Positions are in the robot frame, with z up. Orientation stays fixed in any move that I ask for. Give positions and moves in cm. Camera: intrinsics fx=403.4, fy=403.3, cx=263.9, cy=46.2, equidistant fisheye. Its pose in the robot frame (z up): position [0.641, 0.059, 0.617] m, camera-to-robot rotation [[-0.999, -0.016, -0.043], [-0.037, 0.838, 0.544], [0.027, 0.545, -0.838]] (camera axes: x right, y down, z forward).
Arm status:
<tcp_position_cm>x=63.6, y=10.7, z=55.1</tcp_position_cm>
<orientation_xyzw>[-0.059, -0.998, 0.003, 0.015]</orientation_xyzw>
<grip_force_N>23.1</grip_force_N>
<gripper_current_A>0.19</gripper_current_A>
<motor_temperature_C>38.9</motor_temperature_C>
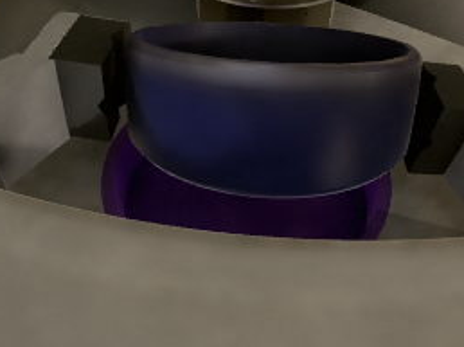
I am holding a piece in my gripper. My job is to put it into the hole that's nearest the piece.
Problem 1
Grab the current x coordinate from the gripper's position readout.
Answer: 63.6

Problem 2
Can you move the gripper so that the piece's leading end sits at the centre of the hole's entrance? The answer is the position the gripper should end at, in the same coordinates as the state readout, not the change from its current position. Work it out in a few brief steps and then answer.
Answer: Now at x=63.6, y=10.7, z=55.1
Move by x=0.4, y=1.1, z=-0.1
x: 63.6 + 0.4 = 64.0
y: 10.7 + 1.1 = 11.8
z: 55.1 - 0.1 = 55.0
Final answer: x=64.0, y=11.8, z=55.0

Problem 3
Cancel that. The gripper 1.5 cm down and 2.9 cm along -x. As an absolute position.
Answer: x=60.7, y=10.7, z=53.6
